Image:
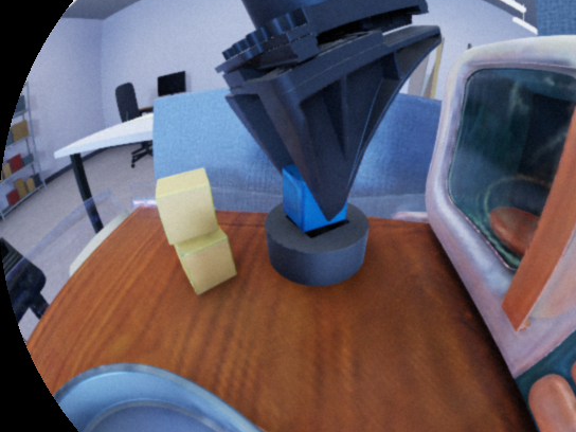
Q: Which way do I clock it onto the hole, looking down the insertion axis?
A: Counterclockwise

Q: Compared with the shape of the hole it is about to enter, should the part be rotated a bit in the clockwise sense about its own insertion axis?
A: No

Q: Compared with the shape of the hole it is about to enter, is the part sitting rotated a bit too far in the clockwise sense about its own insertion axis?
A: Yes

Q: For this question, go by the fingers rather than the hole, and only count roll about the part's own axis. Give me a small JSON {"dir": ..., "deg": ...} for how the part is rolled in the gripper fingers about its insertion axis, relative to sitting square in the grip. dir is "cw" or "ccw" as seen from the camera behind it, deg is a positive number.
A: {"dir": "cw", "deg": 5}

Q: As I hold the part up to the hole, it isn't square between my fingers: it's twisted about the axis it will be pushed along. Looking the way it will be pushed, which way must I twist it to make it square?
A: Counterclockwise

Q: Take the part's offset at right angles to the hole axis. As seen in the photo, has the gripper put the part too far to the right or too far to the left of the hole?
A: It has put it too far to the left.
